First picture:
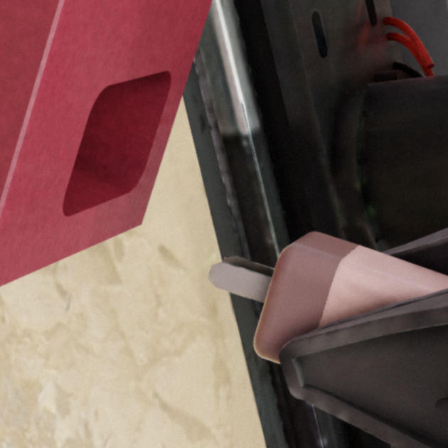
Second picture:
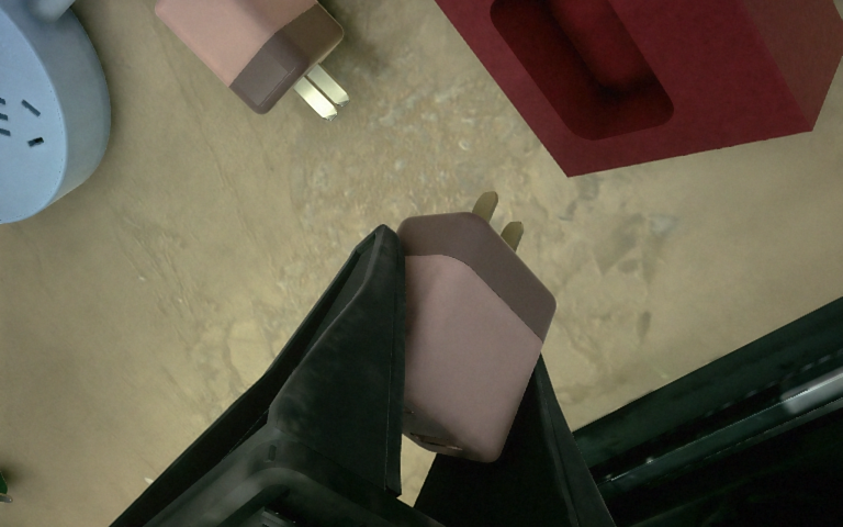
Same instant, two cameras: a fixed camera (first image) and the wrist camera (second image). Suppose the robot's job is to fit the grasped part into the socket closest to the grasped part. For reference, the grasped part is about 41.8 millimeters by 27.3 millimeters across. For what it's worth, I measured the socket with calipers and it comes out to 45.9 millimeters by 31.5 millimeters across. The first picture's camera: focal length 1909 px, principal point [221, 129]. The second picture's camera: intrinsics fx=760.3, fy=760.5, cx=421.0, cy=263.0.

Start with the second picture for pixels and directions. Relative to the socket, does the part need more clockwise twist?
No.

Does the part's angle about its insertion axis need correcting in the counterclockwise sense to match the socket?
Yes.

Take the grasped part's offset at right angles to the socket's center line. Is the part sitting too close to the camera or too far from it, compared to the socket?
Too far

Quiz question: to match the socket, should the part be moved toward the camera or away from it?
Toward it

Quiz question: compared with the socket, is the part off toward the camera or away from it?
Away from it

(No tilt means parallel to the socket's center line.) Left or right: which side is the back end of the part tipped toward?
Right

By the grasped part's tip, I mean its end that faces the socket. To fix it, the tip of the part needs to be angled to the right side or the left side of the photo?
It needs to be angled to the right side.

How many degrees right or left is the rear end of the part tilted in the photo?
8° right.

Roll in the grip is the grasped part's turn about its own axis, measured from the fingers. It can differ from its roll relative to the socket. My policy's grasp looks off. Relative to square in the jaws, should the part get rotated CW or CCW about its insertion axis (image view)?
CCW

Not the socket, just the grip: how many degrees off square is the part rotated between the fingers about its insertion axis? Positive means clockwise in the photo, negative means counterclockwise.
12°
